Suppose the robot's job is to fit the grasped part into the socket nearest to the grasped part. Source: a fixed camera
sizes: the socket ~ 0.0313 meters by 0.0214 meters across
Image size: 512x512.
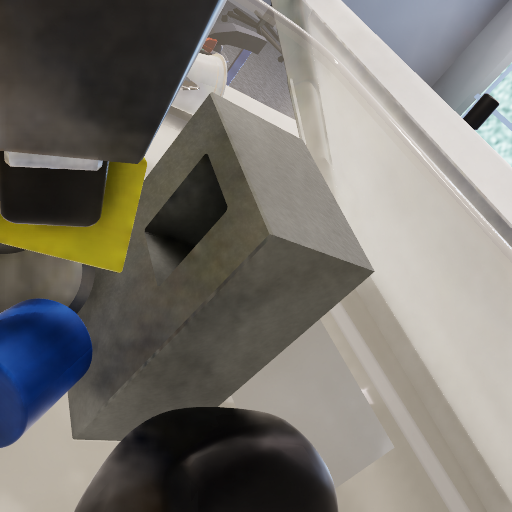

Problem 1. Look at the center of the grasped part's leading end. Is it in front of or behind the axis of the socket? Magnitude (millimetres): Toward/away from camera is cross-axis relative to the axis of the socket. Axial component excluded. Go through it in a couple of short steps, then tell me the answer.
Leading end at x=126, y=201, socket at x=182, y=220
Gap along the axis ≈ 16.3 mm
Pushed straight in, it lands at x=181, y=219
Its miss has a component of 1.4 px away from the viewer
Scale that way ≈ 2.03 px/mm
Offset = 1.4 / 2.03 = 0.7 mm
=> Behind, 0.7 mm

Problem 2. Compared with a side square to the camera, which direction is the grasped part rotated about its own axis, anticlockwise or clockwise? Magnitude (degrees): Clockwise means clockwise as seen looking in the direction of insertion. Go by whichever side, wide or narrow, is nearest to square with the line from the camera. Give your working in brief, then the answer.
Across its leading end, its midline runs from x=114, y=253 to x=139, y=143
Square to the camera, that would run from x=120, y=262 to x=132, y=139
So it's rolled about 26° clockwise
=> Clockwise, 26°

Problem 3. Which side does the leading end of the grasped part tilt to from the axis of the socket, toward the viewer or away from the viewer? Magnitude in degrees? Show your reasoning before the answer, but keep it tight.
Leading end at x=126, y=201
10 mm back along its center line: x=85, y=196
If it were straight, that would be at x=89, y=188
The difference has a component of 3.2 px away from the viewer
At about 1.71 px/mm, that's 3.2 / 1.71 = 1.9 mm
Its tail end leans asin(1.9 / 10) = 11° that way, so its leading end points toward the viewer
=> Toward, 11°

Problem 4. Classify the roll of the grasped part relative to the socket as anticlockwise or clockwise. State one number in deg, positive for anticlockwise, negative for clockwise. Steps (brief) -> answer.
Across its leading end, its midline runs from x=114, y=253 to x=139, y=143
Matched to the socket, that would run from x=112, y=243 to x=142, y=152
So it's rolled about 16° anticlockwise
=> 16

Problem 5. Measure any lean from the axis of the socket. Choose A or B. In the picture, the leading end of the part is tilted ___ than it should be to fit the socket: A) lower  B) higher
B

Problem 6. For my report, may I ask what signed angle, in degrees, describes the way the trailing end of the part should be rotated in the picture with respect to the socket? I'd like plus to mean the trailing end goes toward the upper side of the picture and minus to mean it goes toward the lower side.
+12°
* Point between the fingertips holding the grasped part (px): x=53, y=175
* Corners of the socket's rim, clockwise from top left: x=206, y=151, x=228, y=208, x=157, y=288, x=143, y=229
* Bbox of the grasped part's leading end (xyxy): [108, 128, 149, 274]
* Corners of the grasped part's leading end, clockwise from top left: x=131, y=128, x=149, y=160, x=122, y=274, x=108, y=234
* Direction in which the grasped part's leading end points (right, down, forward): [0.88, 0.07, 0.47]
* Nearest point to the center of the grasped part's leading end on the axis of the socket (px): x=127, y=202
